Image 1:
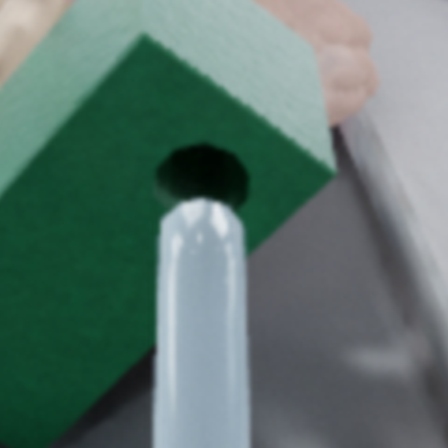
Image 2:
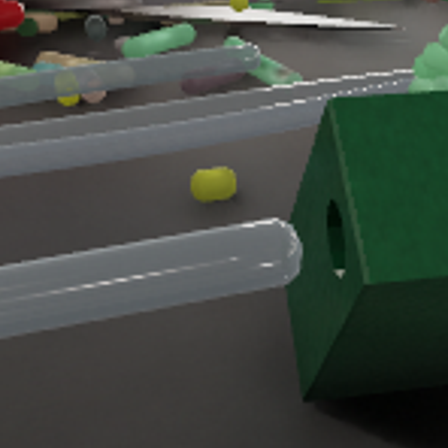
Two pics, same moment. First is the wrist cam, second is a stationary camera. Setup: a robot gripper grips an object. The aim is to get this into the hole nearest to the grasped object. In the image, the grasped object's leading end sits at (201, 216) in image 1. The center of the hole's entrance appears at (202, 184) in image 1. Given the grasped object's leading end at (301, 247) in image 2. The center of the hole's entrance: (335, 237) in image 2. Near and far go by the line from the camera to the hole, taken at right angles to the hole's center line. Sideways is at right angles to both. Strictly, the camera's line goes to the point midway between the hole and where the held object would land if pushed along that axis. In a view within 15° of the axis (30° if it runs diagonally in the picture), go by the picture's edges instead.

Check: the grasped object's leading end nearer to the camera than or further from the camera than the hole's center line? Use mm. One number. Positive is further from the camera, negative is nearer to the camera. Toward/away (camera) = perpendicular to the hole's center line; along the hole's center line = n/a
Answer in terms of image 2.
0.5

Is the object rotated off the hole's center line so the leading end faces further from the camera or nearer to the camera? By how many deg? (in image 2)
3.5 deg nearer

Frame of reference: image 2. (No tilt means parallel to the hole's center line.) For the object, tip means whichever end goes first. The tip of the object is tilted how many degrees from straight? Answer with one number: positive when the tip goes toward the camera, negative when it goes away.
+3.5°

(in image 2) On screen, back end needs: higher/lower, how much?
Higher, 4.8°

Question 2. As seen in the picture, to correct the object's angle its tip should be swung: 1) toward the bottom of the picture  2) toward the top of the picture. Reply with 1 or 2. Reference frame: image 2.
1
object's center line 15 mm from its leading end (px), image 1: (201, 337)
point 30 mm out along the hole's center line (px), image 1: (209, 408)
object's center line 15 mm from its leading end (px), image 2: (165, 272)
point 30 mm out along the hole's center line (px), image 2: (56, 263)
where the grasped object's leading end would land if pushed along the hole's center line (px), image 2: (335, 243)
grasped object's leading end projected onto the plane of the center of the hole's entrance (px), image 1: (200, 192)
